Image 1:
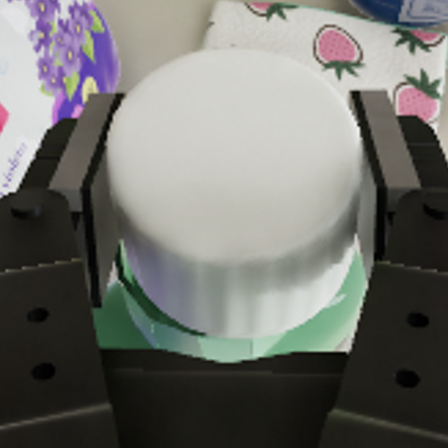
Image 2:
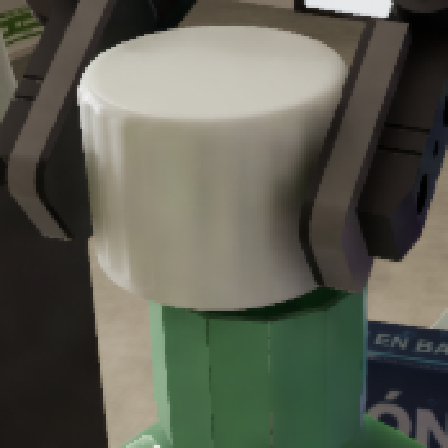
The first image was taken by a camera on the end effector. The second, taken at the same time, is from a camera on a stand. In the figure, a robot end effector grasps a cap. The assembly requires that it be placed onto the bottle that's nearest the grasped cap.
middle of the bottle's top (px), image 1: (206, 236)
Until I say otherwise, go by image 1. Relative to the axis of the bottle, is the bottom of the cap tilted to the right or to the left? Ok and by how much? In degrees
1 degree right
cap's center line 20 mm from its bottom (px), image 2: (218, 136)
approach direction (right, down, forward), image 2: [0.02, 0.90, 0.43]
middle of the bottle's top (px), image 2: (258, 265)
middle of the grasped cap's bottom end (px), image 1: (238, 229)
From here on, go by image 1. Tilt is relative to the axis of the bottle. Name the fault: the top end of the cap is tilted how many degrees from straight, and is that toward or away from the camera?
4 degrees away from the camera
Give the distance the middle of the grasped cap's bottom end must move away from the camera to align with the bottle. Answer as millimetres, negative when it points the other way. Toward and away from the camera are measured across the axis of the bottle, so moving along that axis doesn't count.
0.2
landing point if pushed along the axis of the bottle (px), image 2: (224, 260)
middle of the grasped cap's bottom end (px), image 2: (224, 243)
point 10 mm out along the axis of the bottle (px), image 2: (256, 211)
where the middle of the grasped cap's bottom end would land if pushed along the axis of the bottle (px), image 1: (238, 235)
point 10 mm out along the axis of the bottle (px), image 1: (205, 216)
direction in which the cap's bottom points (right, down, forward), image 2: [0.03, 0.87, 0.49]
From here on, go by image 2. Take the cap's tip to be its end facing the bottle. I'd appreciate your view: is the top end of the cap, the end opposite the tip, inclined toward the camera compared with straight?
Yes
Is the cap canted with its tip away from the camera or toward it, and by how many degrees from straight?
Tip away from the camera, 4°
